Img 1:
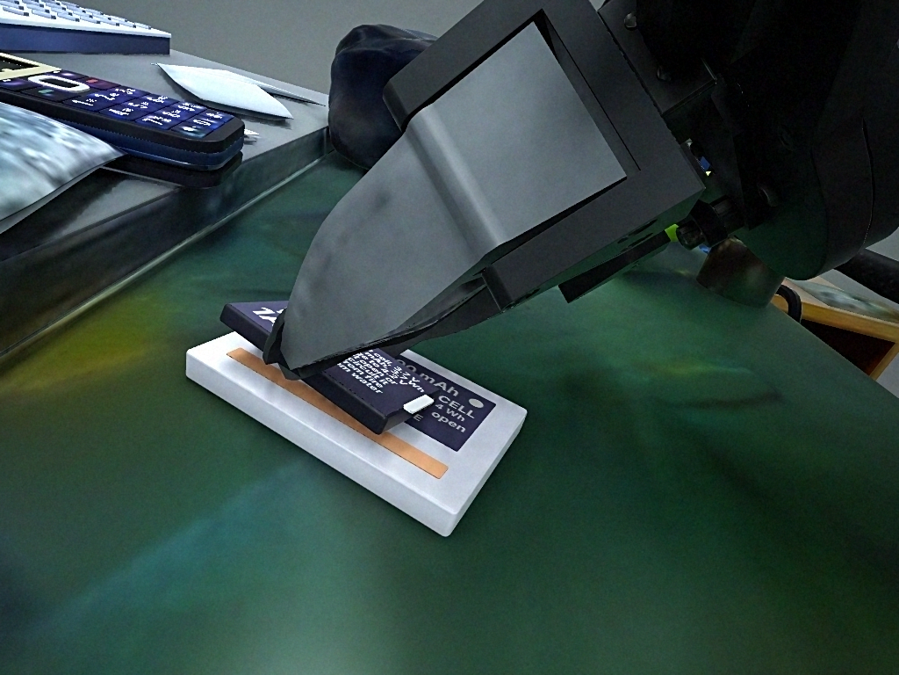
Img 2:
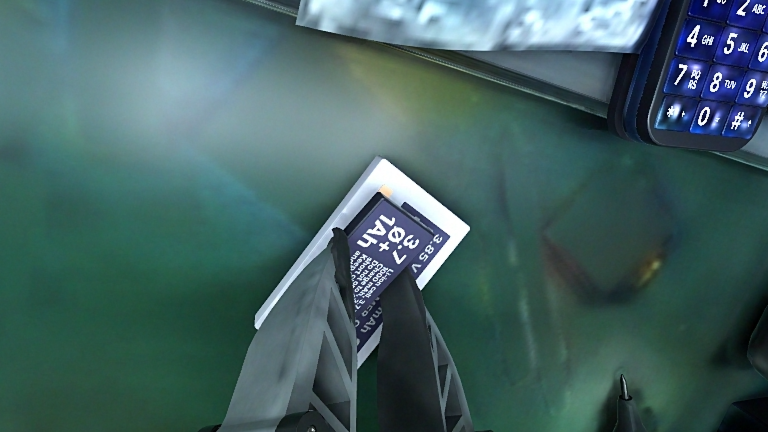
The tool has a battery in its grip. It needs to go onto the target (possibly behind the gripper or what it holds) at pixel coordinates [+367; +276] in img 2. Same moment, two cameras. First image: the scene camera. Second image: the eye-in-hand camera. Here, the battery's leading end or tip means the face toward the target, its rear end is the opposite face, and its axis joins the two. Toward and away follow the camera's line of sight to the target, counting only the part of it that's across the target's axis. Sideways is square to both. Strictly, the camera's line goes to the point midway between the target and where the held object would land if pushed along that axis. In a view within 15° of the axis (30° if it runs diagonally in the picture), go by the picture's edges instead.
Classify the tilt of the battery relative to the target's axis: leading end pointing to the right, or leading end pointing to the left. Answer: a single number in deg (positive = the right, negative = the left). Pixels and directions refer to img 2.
-1
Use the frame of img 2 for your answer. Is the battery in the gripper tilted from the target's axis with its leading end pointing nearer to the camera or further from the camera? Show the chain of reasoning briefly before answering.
If it were straight, the battery would be seen about 28° from end-on
It's seen about 44° from end-on
Its rear end leans 44 - 28 = 16° further from the camera, so its leading end points nearer to the camera
Answer: Nearer
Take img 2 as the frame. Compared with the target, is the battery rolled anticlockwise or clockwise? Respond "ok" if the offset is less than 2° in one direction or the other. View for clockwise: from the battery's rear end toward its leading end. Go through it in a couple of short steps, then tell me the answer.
Across its leading end, its midline runs from (317, 307) to (405, 210)
Matched to the target, that would run from (318, 307) to (404, 209)
So it's rolled about 1° clockwise
Answer: ok
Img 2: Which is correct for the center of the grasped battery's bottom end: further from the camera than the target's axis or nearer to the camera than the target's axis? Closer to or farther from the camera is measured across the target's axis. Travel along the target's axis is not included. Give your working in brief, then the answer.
Img 2: leading end at (360, 260), target at (367, 276)
Img 1: leading end at (332, 365), target at (368, 381)
Let g be the gap along the axis, d the offset away from img 2's camera, and s the offset to the right in img 2
s ≈ 0.4 mm
In img 2 it looks -6.6 mm out along the axis: 0.52 g + 0.86 d = -6.6
In img 1 it looks 2.1 mm out along the axis: 0.82 g + 0.33 d + 0.46 s = 2.1
Solving: g = 7.2 mm, d = -12.0 mm
Answer: Nearer
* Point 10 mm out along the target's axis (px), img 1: (374, 352)
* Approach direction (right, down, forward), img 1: [-0.26, 0.85, 0.46]
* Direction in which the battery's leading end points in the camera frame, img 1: [-0.45, 0.85, 0.26]
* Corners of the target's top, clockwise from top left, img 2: (383, 156), (472, 228), (354, 375), (252, 328)
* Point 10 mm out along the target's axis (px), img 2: (374, 287)
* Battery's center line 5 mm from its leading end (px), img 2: (365, 268)
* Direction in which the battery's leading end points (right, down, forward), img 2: [-0.40, -0.52, 0.76]
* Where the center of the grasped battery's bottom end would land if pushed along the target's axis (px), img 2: (356, 252)
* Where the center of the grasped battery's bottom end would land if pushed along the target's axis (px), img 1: (328, 387)
